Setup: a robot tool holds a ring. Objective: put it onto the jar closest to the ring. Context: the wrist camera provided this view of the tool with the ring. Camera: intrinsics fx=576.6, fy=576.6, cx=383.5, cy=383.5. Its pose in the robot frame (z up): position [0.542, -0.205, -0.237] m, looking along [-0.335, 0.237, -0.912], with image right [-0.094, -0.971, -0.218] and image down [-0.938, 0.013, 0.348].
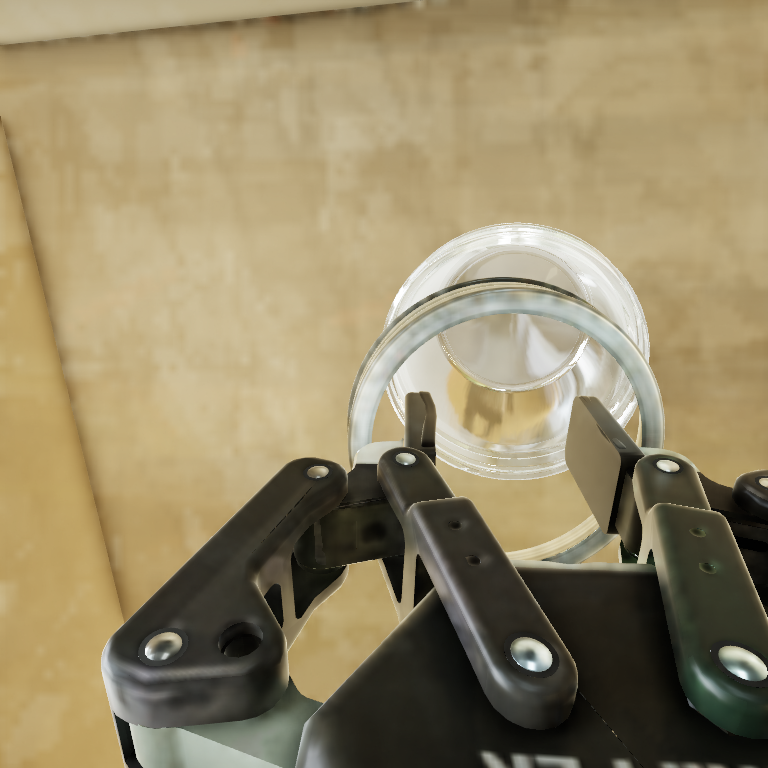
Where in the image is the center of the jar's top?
(508, 367)

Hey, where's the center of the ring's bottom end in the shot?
(495, 426)

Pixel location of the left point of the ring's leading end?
(347, 422)

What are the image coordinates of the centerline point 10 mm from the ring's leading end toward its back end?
(501, 438)

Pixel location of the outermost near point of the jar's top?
(520, 233)

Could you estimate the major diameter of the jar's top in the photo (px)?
267 px

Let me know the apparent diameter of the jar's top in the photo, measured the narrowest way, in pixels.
245 px

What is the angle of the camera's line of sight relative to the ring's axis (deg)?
22 deg

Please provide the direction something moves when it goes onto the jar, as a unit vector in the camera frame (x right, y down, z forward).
[0.22, -0.35, 0.91]

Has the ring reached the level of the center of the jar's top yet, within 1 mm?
no

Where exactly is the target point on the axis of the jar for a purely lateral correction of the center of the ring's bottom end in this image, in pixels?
(507, 387)

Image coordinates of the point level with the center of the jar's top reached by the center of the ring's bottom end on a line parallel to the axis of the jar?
(497, 402)

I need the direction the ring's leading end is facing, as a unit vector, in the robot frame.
[-0.07, 0.21, -0.97]

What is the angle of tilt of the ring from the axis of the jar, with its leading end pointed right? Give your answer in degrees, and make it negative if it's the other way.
-12

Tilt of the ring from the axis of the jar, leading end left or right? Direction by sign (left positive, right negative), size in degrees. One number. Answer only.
12

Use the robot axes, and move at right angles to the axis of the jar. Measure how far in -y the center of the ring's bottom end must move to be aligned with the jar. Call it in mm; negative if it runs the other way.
4

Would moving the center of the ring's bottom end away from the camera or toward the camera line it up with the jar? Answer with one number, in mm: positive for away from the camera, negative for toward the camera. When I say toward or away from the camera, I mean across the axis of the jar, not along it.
-13

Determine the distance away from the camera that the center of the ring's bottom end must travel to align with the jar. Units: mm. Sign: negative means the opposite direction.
-13

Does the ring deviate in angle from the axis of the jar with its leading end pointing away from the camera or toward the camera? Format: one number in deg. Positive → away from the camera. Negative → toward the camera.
6

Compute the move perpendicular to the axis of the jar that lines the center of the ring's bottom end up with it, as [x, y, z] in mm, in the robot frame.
[12.3, -3.9, 0.0]
